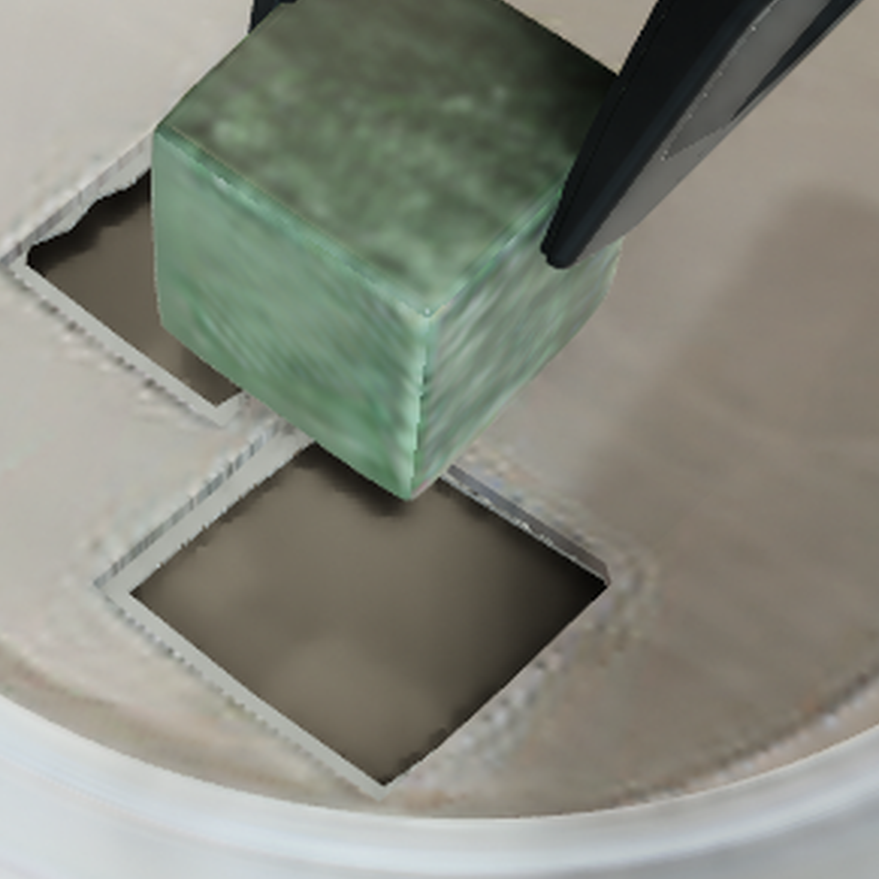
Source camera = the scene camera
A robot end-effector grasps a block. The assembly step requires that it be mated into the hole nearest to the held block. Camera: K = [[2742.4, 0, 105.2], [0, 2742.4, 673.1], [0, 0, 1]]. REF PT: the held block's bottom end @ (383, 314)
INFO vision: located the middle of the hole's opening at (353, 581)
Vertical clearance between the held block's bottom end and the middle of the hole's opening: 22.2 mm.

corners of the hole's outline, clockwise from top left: (85, 589), (325, 378), (622, 573), (384, 809)
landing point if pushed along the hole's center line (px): (376, 469)
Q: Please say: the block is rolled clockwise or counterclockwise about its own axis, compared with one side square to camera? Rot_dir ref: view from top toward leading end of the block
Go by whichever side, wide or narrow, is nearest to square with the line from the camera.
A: clockwise
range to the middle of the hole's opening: 25.9 cm
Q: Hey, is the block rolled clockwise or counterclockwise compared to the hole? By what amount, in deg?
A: counterclockwise, 1°
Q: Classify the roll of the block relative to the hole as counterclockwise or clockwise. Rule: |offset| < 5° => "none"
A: none
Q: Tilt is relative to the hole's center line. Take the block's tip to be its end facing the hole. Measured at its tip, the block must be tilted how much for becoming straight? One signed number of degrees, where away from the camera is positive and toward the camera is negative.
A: -8°
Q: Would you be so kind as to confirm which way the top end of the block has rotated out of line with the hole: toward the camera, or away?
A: Toward
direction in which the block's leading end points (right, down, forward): [0.04, 0.45, 0.89]
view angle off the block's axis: 34°
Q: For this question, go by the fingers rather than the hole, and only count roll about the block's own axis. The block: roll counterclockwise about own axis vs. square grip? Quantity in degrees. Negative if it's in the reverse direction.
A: 1
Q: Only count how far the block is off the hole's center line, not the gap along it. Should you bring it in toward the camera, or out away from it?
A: In toward the camera
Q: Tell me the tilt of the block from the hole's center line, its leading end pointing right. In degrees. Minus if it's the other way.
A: -1
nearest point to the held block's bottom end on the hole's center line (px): (358, 431)
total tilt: 8°
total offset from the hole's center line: 1.4 cm
